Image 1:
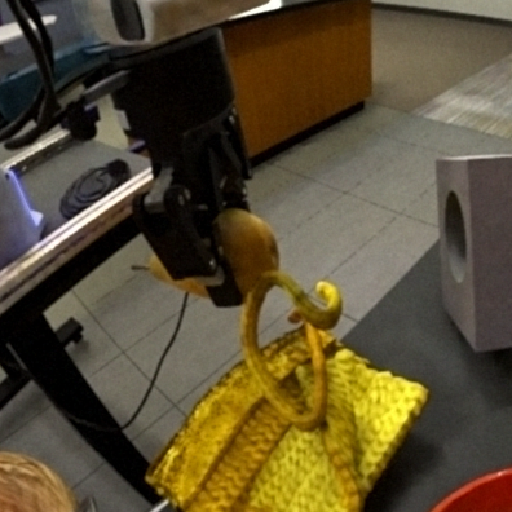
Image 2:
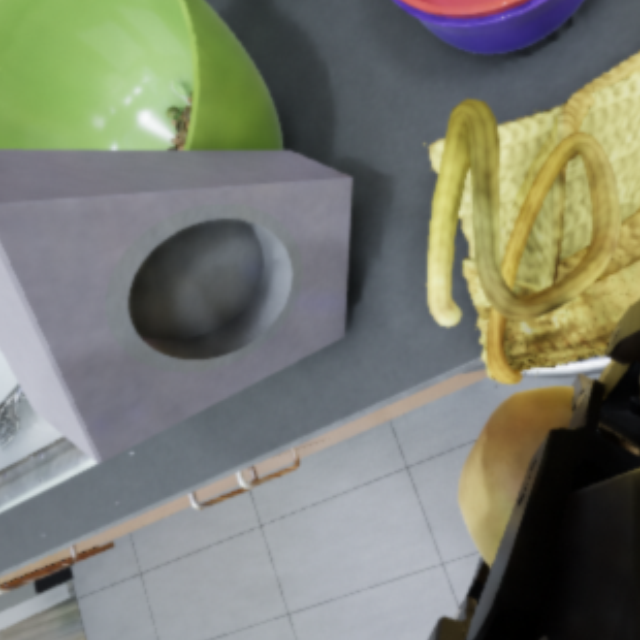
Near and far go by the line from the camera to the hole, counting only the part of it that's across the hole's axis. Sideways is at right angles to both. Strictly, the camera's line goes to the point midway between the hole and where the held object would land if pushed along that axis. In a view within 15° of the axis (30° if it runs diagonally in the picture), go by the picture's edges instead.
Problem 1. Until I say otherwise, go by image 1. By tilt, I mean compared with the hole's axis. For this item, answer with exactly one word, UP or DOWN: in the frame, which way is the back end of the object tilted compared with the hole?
DOWN
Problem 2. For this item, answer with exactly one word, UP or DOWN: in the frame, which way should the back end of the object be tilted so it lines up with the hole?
UP
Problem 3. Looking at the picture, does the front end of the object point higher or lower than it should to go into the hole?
higher
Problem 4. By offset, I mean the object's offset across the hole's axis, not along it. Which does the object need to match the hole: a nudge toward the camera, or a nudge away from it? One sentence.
It needs a nudge toward the camera.
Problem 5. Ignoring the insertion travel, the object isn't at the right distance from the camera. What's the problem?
It's too far from the camera.
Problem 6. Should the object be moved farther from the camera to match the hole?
No
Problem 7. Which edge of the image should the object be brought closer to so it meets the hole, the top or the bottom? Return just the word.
top
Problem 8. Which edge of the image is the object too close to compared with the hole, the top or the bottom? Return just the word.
bottom
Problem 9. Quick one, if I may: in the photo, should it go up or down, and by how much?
Up, 1.6 mm
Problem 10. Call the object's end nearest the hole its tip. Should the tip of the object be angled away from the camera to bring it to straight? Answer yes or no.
yes
